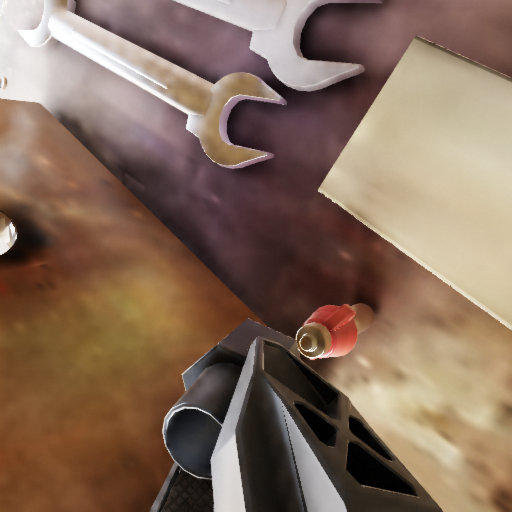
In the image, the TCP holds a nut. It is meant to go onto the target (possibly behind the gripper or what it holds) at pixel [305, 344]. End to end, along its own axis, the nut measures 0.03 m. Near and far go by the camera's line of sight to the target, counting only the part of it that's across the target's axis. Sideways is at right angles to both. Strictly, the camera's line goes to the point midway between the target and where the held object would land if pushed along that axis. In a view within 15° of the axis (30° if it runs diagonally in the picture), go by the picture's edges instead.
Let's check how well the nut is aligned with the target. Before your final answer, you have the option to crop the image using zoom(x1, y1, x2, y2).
zoom(100, 250, 320, 470)
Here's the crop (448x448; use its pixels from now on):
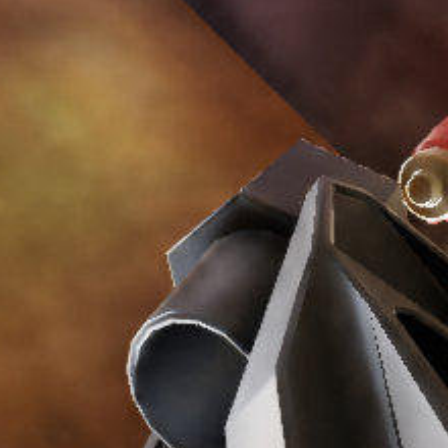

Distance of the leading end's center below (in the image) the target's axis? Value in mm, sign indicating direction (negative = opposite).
0.0

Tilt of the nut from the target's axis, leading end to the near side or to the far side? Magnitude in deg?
Far side, 5°

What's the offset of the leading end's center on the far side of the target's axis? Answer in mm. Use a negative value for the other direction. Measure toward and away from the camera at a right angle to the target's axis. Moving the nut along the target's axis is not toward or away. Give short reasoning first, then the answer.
Leading end at (325, 238), target at (418, 191)
Gap along the axis ≈ 31.8 mm
Pushed straight on, it lands at (439, 181)
Its miss has a component of 23.3 px to the near side
Scale that way ≈ 5.77 px/mm
Offset = 23.3 / 5.77 = 4.0 mm
Answer: -4.0

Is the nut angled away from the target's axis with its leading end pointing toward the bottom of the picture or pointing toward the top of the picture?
Up

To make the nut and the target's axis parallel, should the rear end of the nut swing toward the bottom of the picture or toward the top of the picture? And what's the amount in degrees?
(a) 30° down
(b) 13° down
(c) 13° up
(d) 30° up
c
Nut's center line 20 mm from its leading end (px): (250, 329)
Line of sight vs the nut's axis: 34°
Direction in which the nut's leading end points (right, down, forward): [0.37, -0.19, 0.91]
